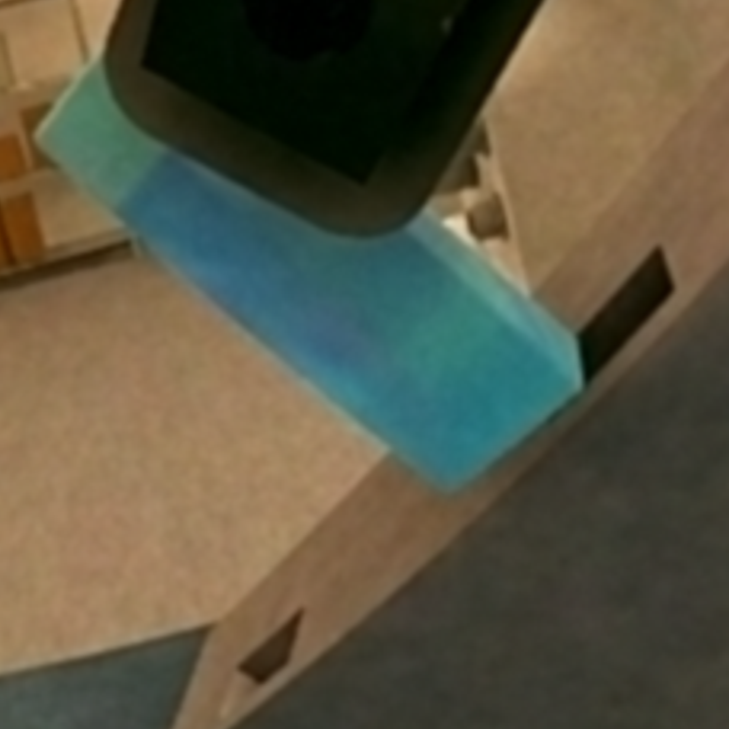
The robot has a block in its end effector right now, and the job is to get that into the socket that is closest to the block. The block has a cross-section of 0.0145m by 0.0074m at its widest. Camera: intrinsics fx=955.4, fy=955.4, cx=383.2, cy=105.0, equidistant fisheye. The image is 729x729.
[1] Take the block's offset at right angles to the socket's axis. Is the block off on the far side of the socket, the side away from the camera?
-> No
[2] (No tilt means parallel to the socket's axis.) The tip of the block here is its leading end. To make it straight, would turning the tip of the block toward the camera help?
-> Yes
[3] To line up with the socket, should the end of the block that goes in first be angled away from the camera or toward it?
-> toward
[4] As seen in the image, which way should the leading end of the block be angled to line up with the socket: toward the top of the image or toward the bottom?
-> top
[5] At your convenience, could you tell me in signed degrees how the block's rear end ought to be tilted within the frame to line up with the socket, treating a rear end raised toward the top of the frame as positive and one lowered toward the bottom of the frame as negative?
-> -7°
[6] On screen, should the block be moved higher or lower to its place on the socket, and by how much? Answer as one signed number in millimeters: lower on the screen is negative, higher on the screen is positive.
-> +10 mm
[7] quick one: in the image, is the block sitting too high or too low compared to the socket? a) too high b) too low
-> b
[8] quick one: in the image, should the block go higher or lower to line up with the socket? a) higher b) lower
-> a
